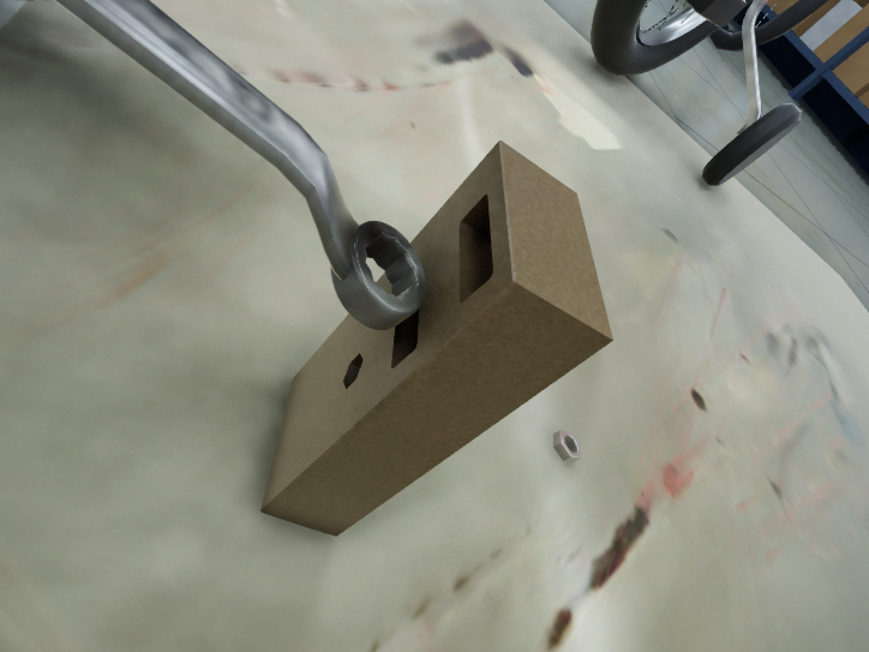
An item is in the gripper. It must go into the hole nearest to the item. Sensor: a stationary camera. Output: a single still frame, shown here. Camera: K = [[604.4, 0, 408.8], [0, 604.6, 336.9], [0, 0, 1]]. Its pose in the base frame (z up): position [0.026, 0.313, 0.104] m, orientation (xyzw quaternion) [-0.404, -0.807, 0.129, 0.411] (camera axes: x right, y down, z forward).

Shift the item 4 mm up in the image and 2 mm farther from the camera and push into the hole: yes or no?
No. That move goes the wrong way. Swing the item's back end 7° down in the image and 4° farther from the camera, pivoting on its leading end. Move the item 4 mm down in the image and 2 mm farther from the camera. Then push it straight in.
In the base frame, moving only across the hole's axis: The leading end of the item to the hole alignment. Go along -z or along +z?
-z
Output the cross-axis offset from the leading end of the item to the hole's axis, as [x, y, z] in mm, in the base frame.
[0.6, 0.2, -4.2]
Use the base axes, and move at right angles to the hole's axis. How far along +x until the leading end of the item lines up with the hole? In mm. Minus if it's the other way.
1
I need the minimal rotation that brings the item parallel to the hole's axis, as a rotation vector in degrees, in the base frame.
[8, 3, 1]
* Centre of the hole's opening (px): (406, 315)
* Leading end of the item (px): (414, 300)
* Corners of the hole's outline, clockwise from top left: (421, 263), (417, 347), (390, 372), (398, 288)
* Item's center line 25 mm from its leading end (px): (319, 230)
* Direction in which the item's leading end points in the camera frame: [0.74, 0.50, 0.45]
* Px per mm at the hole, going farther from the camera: 1.7
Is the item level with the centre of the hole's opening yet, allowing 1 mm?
Yes
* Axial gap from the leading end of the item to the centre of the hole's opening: 1 mm
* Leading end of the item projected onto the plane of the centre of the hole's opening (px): (418, 302)
